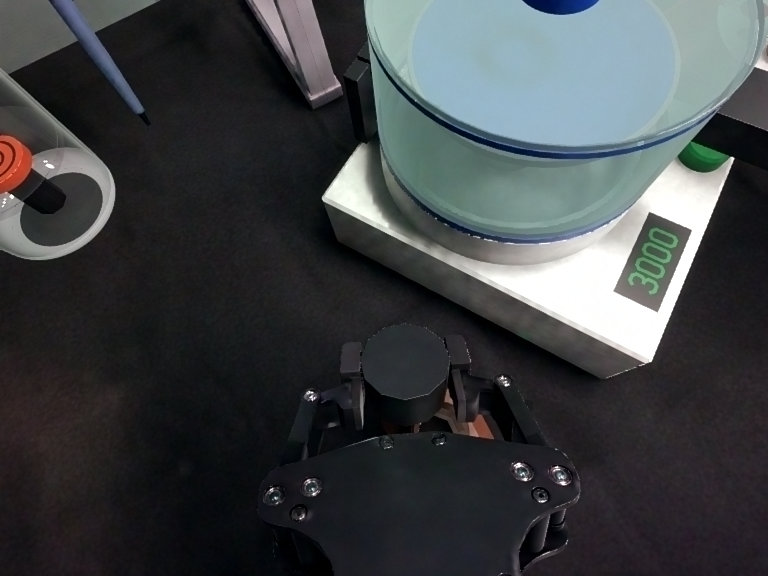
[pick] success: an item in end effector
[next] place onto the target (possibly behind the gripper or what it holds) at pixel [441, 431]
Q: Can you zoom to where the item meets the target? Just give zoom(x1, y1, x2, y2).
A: zoom(300, 290, 540, 530)
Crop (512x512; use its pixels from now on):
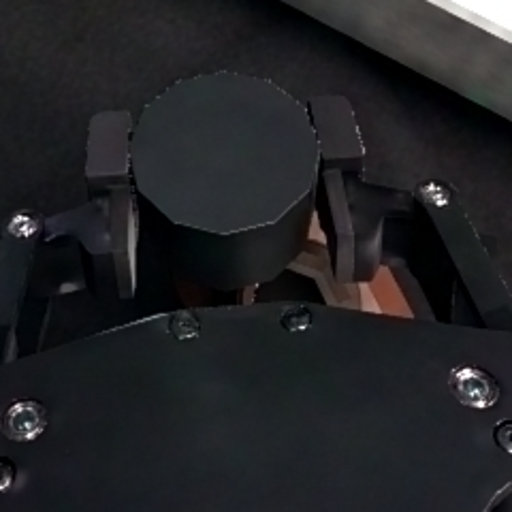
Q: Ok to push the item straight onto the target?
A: No. Swing the item's tail end 23 degrees toward the bottom of the picture, pivoting on its leading end. Shift the item 14.9 mm to the right and 17.1 mm toward the bottom of the picture. Then push it straight on.
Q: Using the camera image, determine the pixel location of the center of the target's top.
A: (301, 300)
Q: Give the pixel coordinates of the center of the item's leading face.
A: (225, 208)
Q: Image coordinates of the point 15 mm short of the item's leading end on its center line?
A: (224, 167)
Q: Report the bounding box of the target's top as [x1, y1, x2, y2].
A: [240, 239, 362, 365]
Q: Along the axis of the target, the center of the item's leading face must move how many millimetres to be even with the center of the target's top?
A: Hard to tell from nearly end-on: probably 3 to 25 mm. A look from the side would help.
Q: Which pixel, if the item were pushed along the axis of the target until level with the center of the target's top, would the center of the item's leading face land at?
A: (226, 215)
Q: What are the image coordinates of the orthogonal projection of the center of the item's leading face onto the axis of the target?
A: (304, 298)
